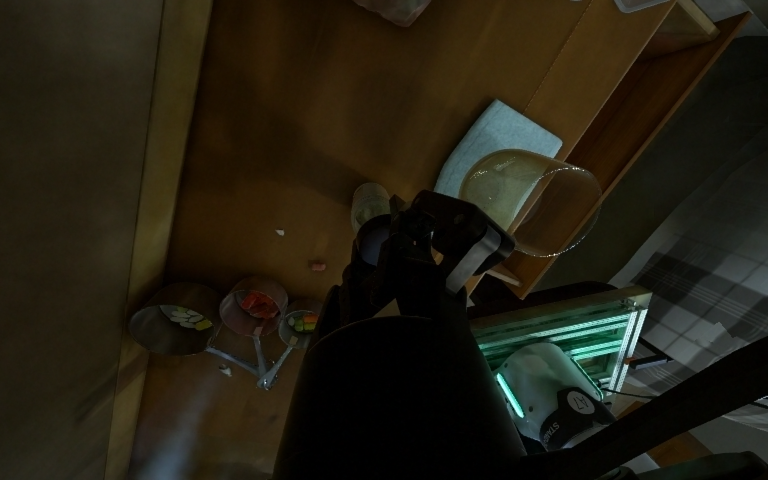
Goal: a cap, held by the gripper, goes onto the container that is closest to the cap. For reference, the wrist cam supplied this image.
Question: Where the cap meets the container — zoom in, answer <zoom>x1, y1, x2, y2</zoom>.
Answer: <zoom>340, 170, 450, 280</zoom>
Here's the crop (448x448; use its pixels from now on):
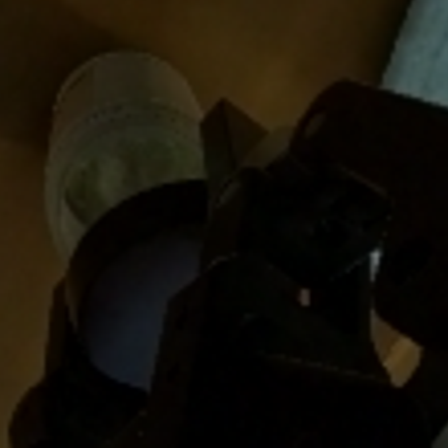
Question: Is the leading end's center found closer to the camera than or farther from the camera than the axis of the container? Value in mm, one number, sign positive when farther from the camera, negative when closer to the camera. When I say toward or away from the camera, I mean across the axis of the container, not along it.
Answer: 7.3
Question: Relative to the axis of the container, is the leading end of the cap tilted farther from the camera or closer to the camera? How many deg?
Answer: Closer, 22 deg
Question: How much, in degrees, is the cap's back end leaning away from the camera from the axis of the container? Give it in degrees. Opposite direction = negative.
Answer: 22
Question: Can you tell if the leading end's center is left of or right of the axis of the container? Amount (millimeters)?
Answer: Right, 3.9 mm
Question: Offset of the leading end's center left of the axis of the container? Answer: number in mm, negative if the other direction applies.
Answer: -3.9
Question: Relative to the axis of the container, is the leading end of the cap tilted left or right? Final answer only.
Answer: Left
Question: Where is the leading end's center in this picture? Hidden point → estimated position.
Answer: x=176, y=270
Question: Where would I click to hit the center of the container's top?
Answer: x=144, y=218
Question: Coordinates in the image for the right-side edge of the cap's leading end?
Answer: x=282, y=238
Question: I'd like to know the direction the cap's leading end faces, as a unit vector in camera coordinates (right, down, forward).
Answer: [-0.26, -0.66, 0.70]
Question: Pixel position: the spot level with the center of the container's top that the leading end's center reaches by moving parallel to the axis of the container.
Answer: x=170, y=246
